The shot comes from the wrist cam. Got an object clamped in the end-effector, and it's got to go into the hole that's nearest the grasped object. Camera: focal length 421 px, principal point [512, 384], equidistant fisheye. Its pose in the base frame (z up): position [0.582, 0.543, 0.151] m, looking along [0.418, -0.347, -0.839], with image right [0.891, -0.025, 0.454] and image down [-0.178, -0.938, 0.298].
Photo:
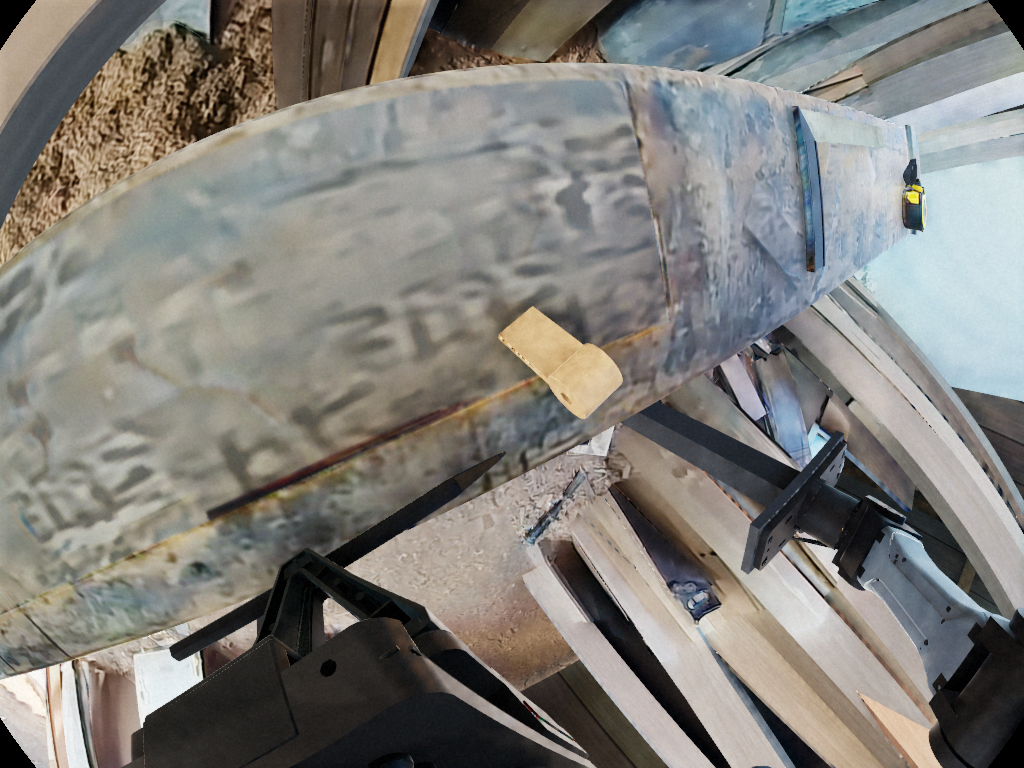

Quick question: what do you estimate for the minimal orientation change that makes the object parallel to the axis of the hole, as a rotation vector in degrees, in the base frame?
[1, -1, 11]

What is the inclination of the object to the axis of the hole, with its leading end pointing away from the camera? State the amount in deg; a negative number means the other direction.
+8.2

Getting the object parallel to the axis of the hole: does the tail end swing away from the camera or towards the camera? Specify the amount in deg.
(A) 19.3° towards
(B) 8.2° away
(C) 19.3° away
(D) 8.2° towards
B

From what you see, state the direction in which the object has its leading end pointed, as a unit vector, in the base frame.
[0.93, 0.36, -0.03]

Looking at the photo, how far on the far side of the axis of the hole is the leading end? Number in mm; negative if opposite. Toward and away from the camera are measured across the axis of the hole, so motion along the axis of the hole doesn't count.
0

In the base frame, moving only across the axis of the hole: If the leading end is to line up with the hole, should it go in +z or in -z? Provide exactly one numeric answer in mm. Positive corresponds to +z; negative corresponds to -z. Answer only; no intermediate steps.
0

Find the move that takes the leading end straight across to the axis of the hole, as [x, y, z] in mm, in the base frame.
[0.2, -0.4, 0.0]

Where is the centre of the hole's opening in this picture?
[566, 398]

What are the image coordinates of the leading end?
[505, 452]

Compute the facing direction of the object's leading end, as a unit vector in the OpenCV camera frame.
[0.81, -0.51, 0.29]

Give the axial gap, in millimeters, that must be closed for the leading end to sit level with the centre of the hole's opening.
29 mm

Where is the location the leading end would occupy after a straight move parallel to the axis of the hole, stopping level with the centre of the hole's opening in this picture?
[565, 397]

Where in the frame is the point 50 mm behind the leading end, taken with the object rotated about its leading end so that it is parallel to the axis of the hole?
[400, 544]
